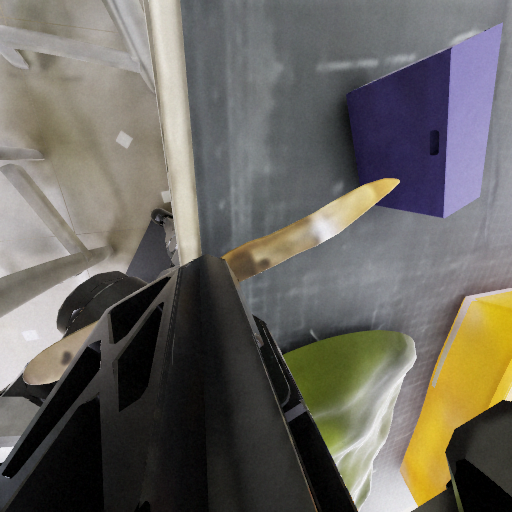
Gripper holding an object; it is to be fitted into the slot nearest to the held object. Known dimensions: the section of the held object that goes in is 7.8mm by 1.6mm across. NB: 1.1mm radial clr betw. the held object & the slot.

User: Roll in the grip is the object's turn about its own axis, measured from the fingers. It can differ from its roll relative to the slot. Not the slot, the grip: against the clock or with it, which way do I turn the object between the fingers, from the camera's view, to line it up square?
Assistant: with
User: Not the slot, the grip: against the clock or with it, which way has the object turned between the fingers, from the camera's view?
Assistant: against
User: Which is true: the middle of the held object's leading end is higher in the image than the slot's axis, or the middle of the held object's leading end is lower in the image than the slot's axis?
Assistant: Lower
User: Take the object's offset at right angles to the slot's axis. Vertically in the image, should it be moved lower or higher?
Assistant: Higher
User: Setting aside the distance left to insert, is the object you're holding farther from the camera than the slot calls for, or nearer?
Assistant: Nearer
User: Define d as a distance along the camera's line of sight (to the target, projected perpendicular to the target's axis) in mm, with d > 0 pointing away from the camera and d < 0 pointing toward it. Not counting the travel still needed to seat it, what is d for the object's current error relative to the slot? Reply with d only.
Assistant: -6.3
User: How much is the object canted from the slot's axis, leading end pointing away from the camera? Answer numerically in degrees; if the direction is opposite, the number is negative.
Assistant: -10
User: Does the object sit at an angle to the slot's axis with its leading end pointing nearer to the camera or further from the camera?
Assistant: Nearer
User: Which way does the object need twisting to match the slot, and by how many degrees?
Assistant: Clockwise, 21°
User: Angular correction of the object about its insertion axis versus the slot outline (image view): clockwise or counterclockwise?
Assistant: clockwise
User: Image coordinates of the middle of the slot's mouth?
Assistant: (434, 143)
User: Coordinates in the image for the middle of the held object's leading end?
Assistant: (400, 179)
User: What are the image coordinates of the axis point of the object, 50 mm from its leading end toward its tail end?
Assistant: (278, 243)
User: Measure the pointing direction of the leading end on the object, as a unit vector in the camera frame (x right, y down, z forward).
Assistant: [0.88, -0.46, -0.06]
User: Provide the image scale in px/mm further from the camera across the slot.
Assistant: 2.7
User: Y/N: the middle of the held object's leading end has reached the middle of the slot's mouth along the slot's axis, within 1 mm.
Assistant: No
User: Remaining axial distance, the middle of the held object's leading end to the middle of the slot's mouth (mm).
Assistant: 27.8 mm
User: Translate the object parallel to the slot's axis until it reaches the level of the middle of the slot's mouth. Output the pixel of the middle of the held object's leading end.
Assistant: (457, 147)
